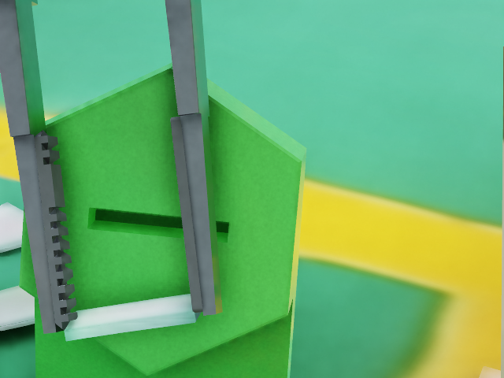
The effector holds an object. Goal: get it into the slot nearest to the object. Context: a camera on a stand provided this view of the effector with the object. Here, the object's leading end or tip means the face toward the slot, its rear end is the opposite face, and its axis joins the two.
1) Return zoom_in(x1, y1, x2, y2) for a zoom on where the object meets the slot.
zoom_in(0, 68, 310, 378)
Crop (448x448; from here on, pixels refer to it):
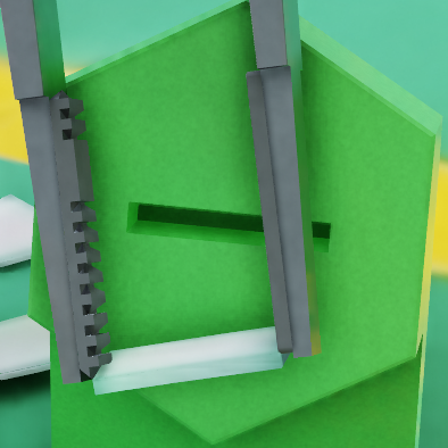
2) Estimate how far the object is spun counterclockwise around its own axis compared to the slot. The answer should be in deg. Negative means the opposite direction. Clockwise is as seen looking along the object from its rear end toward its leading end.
+14
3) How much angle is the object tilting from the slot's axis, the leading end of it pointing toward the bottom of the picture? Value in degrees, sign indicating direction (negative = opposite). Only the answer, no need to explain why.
-1
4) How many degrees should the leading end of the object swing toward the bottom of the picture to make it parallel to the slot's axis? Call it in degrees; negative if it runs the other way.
+1
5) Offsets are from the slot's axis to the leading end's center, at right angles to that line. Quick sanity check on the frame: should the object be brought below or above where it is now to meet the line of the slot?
Above
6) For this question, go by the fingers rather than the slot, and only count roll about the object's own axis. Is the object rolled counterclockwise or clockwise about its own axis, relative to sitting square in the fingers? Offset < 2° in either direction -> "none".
none
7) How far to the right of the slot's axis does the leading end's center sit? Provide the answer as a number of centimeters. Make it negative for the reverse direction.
-0.31
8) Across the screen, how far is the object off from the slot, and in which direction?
3.1 mm to the left
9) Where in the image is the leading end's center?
[205, 343]
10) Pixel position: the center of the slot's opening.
[228, 227]
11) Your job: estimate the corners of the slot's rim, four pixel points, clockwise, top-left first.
[128, 201], [330, 222], [328, 253], [126, 232]
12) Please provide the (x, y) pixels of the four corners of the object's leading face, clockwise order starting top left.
[111, 349], [296, 322], [299, 337], [114, 364]
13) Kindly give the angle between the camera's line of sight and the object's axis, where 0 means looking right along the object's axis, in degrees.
18°
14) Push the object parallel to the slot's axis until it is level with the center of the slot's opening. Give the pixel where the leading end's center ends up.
[214, 328]
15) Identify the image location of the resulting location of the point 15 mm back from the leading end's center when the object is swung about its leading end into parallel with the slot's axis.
[193, 363]
